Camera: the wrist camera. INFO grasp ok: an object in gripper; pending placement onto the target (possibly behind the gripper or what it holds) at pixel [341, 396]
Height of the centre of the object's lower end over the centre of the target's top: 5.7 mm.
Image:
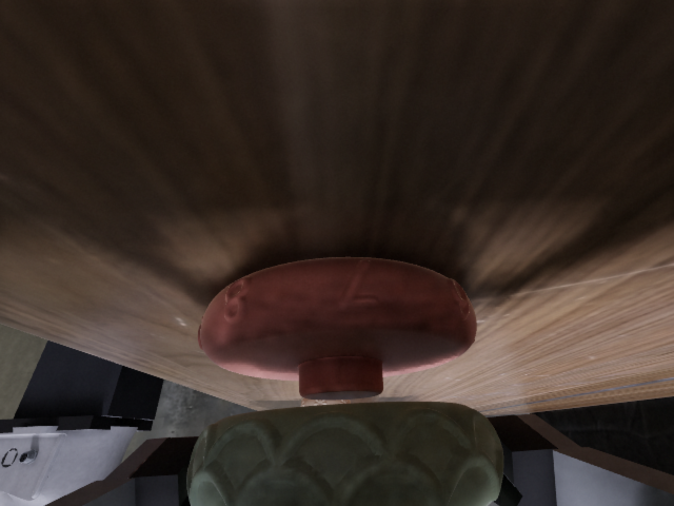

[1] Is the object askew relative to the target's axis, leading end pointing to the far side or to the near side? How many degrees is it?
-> 0°
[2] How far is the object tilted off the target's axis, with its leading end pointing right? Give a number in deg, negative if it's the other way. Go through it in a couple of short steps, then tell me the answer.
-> Leading end at (343, 414)
10 mm back along its center line: (346, 462)
If it were straight, that would be at (345, 462)
The difference has a component of 0.5 px right
At about 4.33 px/mm, that's 0.5 / 4.33 = 0.1 mm
Its back end leans asin(0.1 / 10) = 1° that way, so its leading end points left
=> -1
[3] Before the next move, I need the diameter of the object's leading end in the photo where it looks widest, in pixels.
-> 264 px
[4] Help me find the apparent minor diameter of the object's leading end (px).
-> 19 px
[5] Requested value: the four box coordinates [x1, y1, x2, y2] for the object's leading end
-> [211, 398, 475, 422]
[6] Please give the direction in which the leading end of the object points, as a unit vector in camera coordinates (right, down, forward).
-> [-0.05, -0.85, 0.52]
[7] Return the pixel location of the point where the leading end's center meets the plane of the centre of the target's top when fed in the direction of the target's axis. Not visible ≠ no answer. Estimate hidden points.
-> (342, 388)
